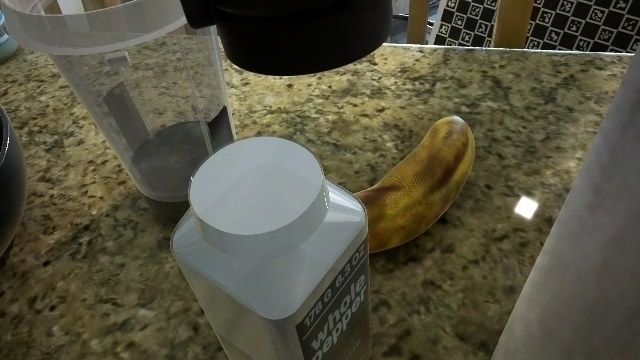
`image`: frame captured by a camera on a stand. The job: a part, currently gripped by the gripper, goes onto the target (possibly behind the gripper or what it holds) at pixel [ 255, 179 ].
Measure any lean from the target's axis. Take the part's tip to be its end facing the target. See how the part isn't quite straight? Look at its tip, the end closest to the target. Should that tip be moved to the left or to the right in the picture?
Left
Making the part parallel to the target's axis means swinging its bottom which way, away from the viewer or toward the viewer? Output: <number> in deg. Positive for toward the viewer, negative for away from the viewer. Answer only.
-6
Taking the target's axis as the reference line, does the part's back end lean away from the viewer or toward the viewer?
away
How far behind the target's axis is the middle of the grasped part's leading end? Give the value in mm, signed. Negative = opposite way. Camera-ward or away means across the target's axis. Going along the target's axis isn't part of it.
15.8
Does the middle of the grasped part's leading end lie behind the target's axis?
yes
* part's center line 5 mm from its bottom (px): (304, 16)
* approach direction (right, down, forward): [0.08, 0.68, 0.73]
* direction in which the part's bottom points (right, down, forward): [0.14, 0.74, 0.65]
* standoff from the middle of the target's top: 36.9 mm
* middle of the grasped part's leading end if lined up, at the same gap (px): (228, 79)
